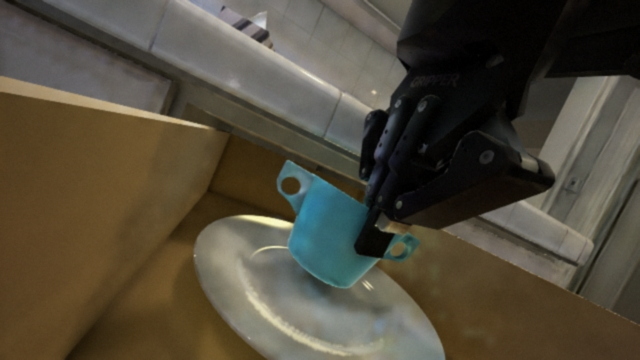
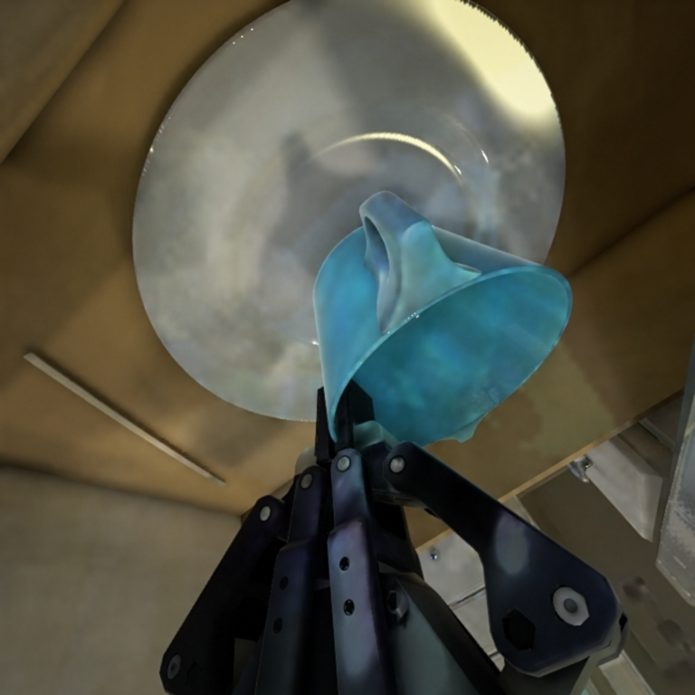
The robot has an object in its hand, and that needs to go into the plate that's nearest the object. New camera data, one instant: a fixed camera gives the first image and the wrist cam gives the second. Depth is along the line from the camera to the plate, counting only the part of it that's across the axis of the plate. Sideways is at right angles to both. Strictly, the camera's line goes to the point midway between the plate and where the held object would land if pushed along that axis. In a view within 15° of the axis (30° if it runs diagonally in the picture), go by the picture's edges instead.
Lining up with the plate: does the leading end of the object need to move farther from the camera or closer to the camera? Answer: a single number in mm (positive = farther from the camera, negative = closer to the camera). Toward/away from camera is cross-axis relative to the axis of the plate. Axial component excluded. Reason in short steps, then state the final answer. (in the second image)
The second image: leading end at [377, 282], plate at [379, 290]
The first image: leading end at [318, 263], plate at [326, 272]
Let g be the gap along the axis, d the offset away from the second image's camera, and s the offset to the right in the second image
s ≈ 1.7 mm
In the second image it looks -4.1 mm out along the axis: 0.62 g + 0.79 d - 0.01 s = -4.1
In the first image it looks 4.1 mm out along the axis: 0.92 g + 0.19 d + 0.35 s = 4.1
Solving: g = 5.8 mm, d = -9.7 mm
So: 9.7

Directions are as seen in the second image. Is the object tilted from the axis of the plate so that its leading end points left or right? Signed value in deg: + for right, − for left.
-1

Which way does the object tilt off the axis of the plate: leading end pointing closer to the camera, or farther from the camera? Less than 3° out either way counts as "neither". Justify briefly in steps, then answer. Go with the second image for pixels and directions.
If it were straight, the object would be seen about 37° from end-on
It's seen about 45° from end-on
Its back end leans 45 - 37 = 8° farther from the camera, so its leading end points closer to the camera
So: closer
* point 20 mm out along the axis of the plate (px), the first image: [335, 252]
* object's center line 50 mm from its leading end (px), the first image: [347, 215]
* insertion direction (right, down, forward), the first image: [-0.40, 0.91, 0.06]
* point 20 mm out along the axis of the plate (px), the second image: [394, 311]
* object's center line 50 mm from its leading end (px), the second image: [432, 352]
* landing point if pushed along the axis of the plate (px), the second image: [373, 276]
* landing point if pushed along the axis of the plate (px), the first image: [316, 268]

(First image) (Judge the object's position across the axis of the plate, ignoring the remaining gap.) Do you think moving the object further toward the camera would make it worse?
Yes

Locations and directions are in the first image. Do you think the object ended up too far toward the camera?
Yes
